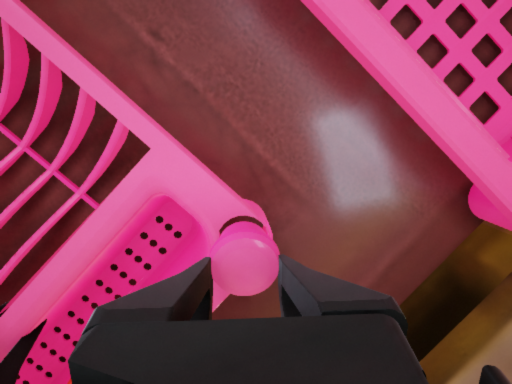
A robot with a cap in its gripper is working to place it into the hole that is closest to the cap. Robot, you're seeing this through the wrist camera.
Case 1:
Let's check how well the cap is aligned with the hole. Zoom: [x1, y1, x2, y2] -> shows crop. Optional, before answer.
[190, 170, 300, 280]
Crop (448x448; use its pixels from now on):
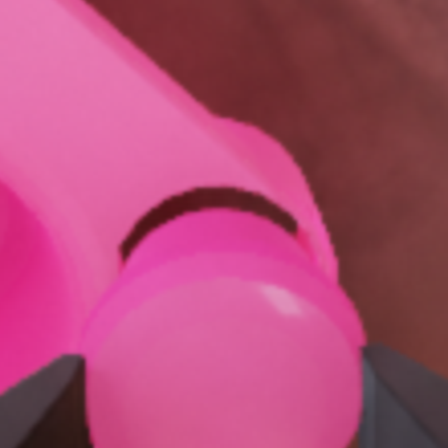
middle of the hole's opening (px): (215, 289)
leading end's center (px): (218, 299)
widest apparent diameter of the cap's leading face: 202 px
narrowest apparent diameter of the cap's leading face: 176 px
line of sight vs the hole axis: 17°
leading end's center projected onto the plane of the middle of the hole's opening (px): (216, 287)
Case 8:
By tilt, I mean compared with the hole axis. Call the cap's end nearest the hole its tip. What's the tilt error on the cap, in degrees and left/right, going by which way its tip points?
2° right
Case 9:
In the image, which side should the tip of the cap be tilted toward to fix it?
Left
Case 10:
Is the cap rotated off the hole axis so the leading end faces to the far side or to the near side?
near side
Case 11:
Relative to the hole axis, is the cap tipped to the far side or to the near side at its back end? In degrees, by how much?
far side, 12°
